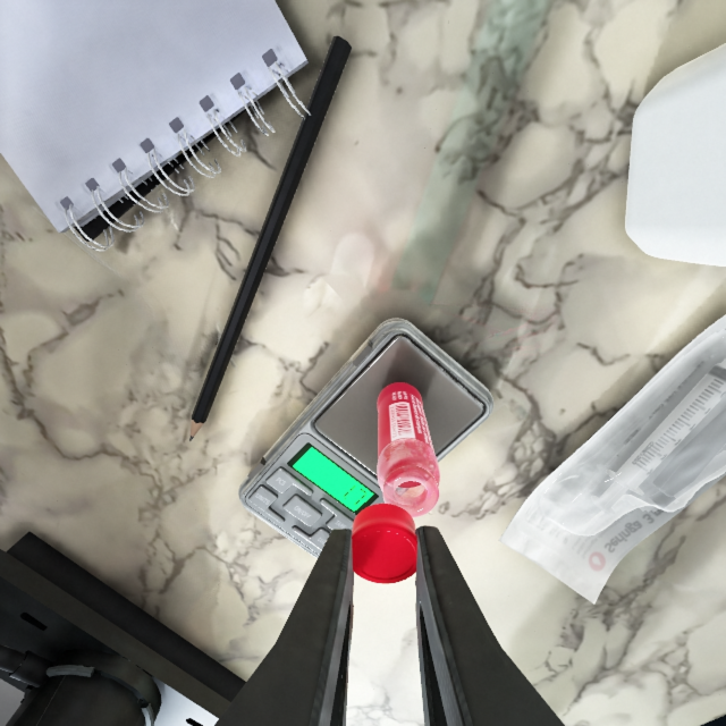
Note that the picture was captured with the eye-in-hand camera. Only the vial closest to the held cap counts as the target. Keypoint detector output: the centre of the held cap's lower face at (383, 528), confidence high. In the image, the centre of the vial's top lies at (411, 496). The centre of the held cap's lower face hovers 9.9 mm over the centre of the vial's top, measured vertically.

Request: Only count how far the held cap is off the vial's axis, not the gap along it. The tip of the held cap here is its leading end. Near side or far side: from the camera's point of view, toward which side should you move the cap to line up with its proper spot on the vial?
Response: Near side
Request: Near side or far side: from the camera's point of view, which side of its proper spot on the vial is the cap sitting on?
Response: Far side
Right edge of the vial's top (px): (439, 494)
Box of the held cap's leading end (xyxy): [352, 502, 415, 552]
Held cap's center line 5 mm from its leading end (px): (384, 543)
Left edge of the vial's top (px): (382, 497)
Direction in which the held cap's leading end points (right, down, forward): [0.04, -0.35, 0.94]
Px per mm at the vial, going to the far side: 3.0
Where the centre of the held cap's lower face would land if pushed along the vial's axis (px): (383, 502)
